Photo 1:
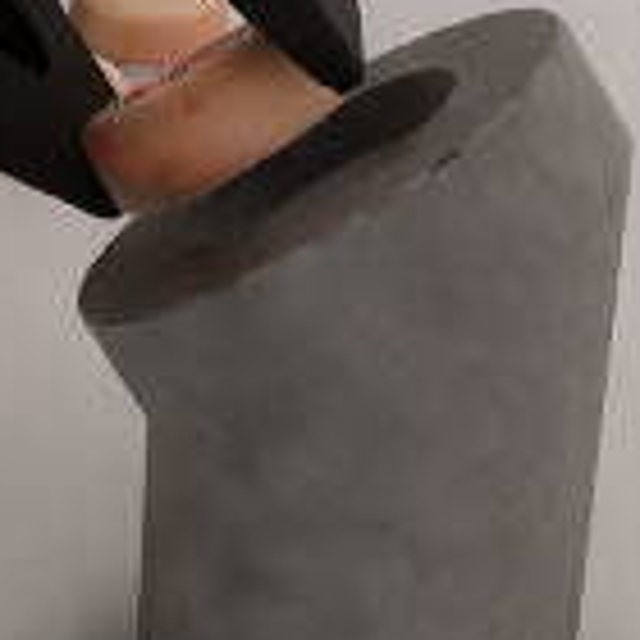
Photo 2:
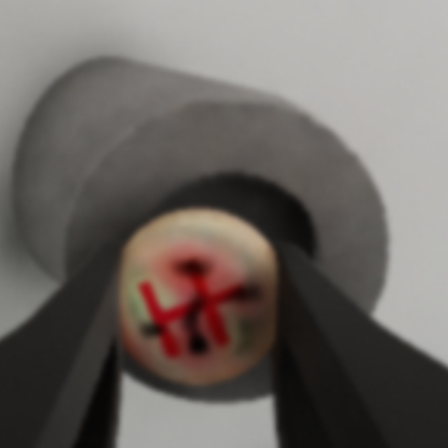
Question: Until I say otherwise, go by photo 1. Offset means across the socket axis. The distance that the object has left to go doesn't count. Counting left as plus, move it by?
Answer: -5.7 mm
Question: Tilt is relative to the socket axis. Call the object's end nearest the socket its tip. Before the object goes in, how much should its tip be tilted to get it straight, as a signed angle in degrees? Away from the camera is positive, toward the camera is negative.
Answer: +5.9°
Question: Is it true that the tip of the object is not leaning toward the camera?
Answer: No
